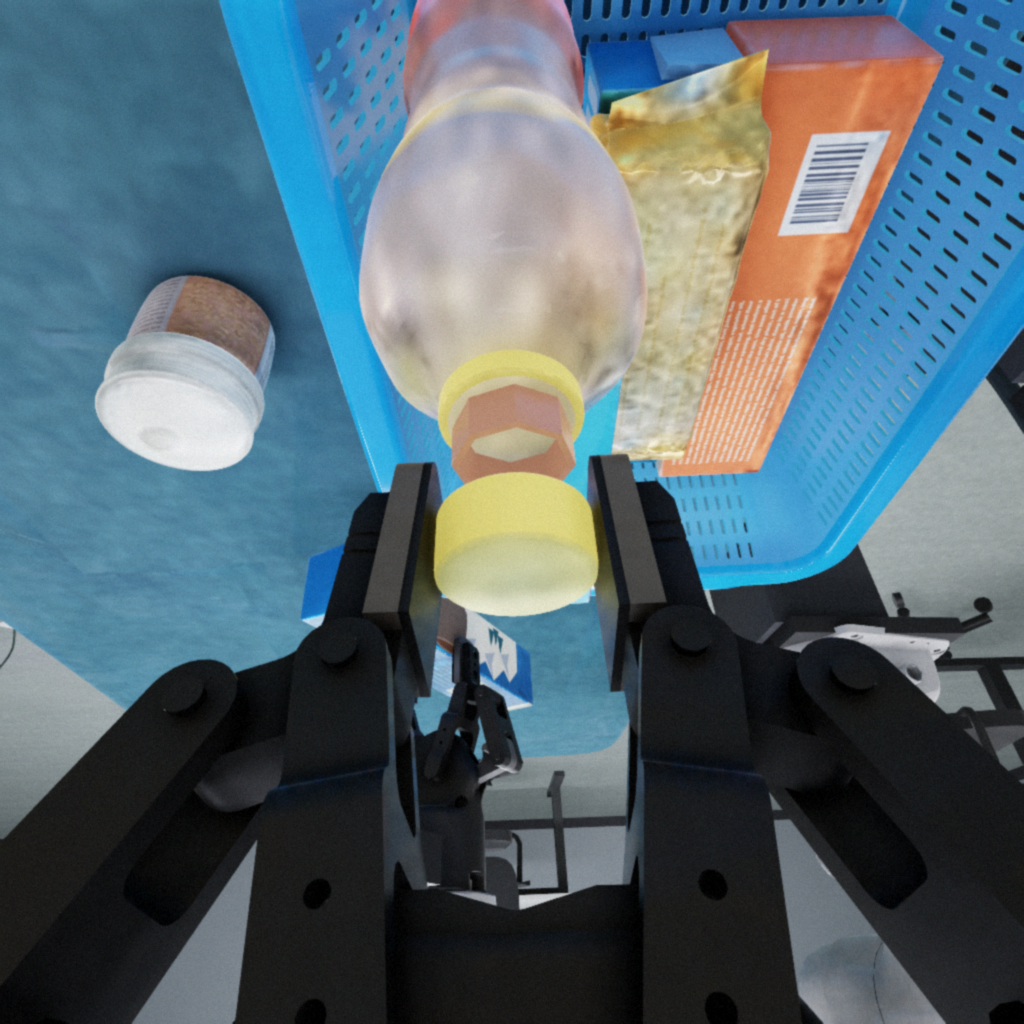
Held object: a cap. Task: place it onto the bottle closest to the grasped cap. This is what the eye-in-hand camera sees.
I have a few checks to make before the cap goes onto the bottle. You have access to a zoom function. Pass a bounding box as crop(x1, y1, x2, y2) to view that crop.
crop(380, 400, 630, 650)
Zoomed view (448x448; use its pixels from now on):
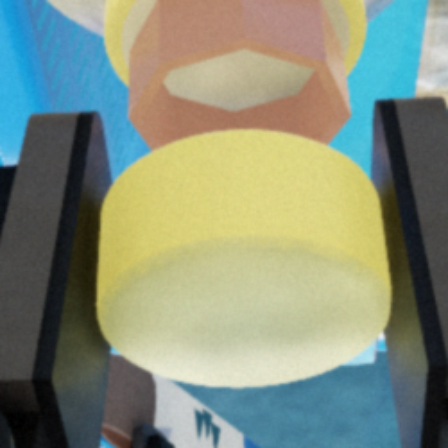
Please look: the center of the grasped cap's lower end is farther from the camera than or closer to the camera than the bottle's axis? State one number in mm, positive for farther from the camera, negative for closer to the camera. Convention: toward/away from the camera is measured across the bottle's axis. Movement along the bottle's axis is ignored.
+3.6
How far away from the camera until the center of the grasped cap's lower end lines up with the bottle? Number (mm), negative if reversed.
-3.6
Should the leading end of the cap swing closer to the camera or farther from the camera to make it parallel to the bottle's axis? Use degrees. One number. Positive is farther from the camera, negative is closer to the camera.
0
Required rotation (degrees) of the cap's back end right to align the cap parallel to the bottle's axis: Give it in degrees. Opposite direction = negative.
0
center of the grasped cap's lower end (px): (240, 211)
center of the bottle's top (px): (239, 117)
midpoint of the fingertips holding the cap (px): (241, 211)
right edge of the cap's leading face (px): (378, 205)
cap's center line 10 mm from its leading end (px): (244, 292)
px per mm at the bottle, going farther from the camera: 5.9
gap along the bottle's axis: 10.0 mm
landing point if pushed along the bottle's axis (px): (236, 138)
